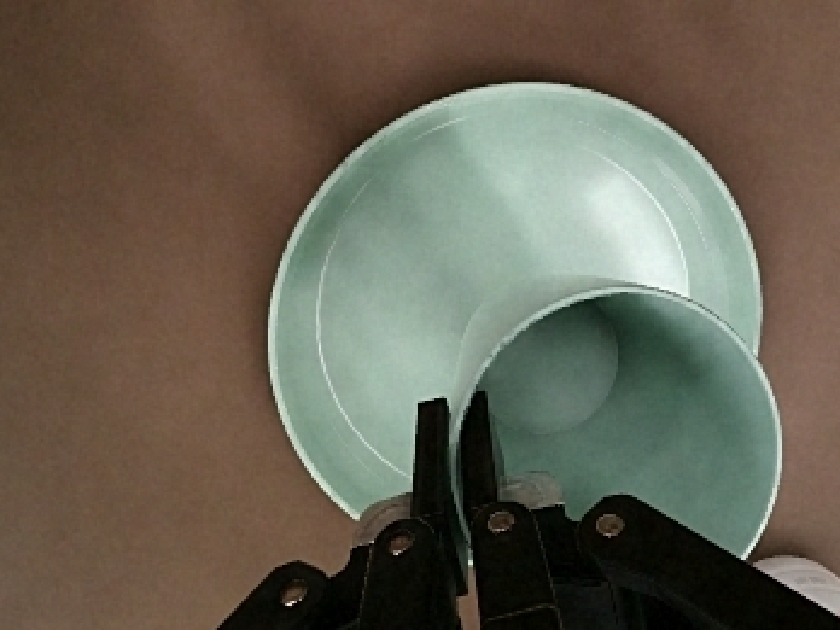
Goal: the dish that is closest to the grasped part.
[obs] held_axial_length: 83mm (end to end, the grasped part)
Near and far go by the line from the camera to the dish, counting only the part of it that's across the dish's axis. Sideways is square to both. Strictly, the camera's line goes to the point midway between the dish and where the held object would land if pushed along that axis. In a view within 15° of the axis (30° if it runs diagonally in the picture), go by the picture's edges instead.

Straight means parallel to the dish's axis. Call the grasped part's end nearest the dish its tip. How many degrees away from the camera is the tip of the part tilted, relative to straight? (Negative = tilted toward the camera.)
7°
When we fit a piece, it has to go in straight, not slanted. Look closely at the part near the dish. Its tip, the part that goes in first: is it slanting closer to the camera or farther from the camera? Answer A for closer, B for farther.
B
